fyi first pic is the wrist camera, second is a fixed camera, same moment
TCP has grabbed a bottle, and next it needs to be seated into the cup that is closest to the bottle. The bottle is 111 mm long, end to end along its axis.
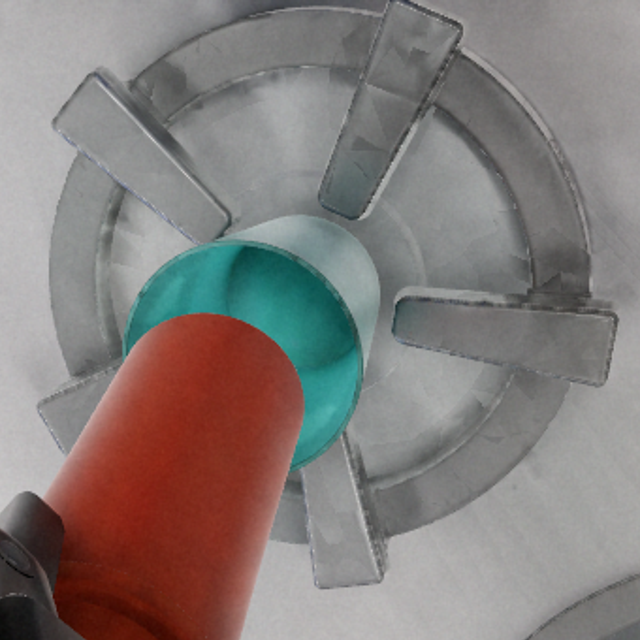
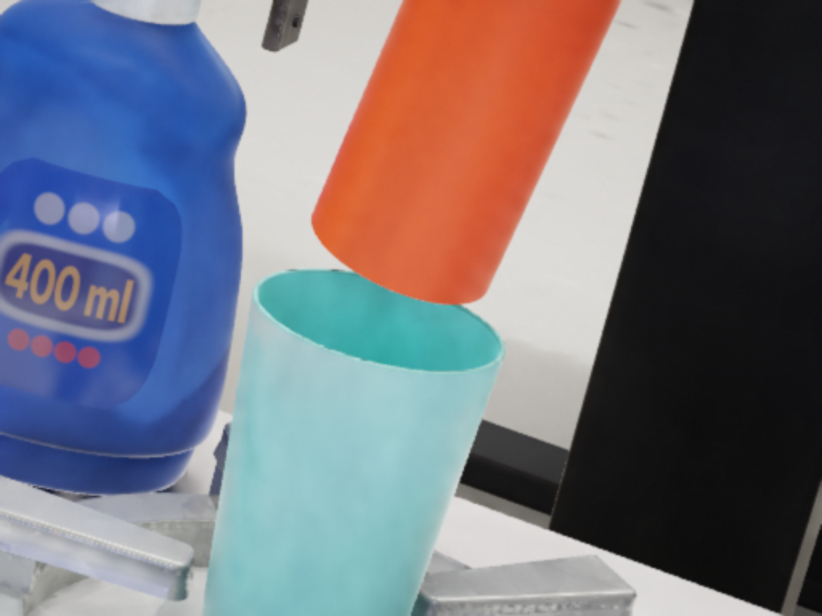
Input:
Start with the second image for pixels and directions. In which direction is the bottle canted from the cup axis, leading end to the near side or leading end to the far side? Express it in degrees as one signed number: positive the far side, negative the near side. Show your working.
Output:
If it were straight, the bottle would be seen about 72° from end-on
It's seen about 66° from end-on
Its rear end leans 72 - 66 = 6° to the near side, so its leading end points to the far side
So: 6
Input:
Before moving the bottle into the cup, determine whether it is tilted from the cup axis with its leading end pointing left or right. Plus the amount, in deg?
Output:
left, 9°
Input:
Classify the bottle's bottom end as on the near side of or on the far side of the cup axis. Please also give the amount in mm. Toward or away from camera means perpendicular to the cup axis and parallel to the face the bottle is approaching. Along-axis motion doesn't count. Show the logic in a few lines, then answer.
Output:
The second image: leading end at (399, 253), cup at (379, 319)
The first image: leading end at (210, 399), cup at (238, 363)
Let g be the gap along the axis, d the offset away from the second image's camera, and s the offset to the right in the second image
s ≈ 0.5 mm
In the second image it looks 12.5 mm out along the axis: 0.94 g + 0.33 d = 12.5
In the first image it looks 8.4 mm out along the axis: 0.33 g - 0.94 d - 0.02 s = 8.4
Solving: g = 14.6 mm, d = -3.8 mm
So: near side, 3.8 mm
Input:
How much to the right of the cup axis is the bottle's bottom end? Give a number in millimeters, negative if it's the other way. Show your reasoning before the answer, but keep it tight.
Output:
Leading end at (399, 253), cup at (379, 319)
Gap along the axis ≈ 14.6 mm
Pushed straight in, it lands at (380, 326)
Its miss has a component of 2.9 px right
Scale that way ≈ 5.48 px/mm
Offset = 2.9 / 5.48 = 0.5 mm
So: 0.5
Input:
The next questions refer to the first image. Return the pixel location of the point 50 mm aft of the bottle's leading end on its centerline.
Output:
(148, 546)
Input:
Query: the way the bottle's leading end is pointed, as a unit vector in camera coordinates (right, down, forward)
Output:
[0.24, -0.45, 0.86]
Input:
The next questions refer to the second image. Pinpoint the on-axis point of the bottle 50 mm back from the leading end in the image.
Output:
(506, 12)
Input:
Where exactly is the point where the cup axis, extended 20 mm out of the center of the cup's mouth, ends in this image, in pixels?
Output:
(405, 218)
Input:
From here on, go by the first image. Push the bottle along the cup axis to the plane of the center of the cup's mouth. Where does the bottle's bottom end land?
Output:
(229, 378)
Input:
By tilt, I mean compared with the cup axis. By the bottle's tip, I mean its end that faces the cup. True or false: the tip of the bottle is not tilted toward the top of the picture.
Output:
False
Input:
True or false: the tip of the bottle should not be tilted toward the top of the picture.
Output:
True
